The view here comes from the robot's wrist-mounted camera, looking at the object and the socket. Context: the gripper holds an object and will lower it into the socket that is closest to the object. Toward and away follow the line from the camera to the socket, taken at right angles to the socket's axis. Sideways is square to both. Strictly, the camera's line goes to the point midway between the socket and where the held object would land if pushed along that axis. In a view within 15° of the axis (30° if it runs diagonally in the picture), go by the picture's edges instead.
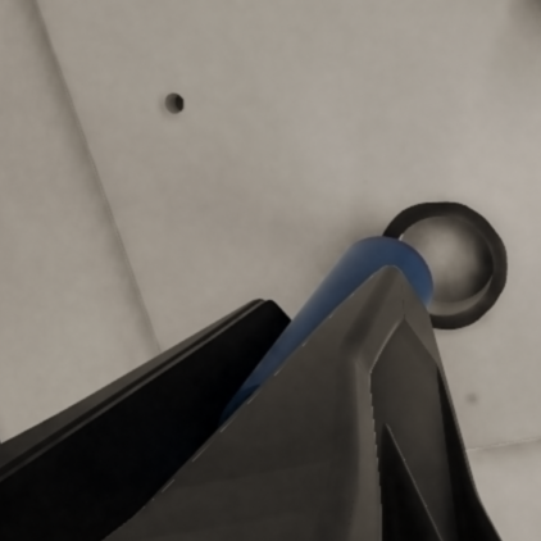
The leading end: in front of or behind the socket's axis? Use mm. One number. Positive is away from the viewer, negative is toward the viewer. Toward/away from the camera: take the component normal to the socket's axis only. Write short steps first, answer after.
Leading end at (383, 283), socket at (441, 266)
Gap along the axis ≈ 9.2 mm
Pushed straight in, it lands at (393, 269)
Its miss has a component of 26.6 px away from the viewer
Scale that way ≈ 5.73 px/mm
Offset = 26.6 / 5.73 = 4.6 mm
=> 4.6
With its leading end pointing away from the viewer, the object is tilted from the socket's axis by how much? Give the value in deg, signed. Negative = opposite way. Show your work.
If it were straight, the object would be seen about 18° from end-on
It's seen about 24° from end-on
Its back end leans 24 - 18 = 6° away from the viewer, so its leading end points toward the viewer
=> -6
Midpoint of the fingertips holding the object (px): (333, 305)
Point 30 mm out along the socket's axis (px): (414, 321)
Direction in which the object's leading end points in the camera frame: [0.22, -0.37, 0.90]
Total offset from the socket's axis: 8.1 mm
